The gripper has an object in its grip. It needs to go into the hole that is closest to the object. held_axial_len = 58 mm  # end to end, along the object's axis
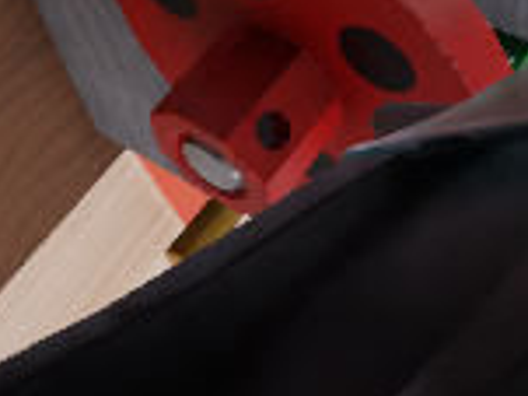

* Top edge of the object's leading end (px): (379, 102)
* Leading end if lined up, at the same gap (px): (401, 119)

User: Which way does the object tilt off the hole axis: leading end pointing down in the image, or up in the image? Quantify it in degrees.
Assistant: 5° up

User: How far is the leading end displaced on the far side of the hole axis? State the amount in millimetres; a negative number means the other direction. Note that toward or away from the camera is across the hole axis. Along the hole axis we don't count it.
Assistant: -3.3

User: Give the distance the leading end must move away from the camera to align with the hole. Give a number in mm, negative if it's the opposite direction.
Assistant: +3.3
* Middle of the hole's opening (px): (273, 130)
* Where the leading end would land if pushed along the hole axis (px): (253, 132)
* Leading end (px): (380, 121)

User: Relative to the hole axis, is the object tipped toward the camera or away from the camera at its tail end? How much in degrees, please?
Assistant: Can't tell exactly from this view: somewhere between 7° toward and 22° away. I'd look again from closer, or from another side.
